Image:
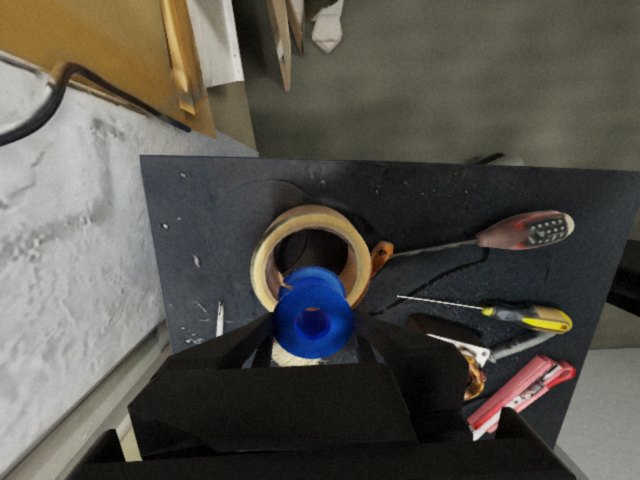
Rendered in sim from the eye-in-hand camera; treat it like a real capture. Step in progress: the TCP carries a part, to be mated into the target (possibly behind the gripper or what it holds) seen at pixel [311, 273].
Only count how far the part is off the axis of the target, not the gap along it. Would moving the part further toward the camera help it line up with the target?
Yes
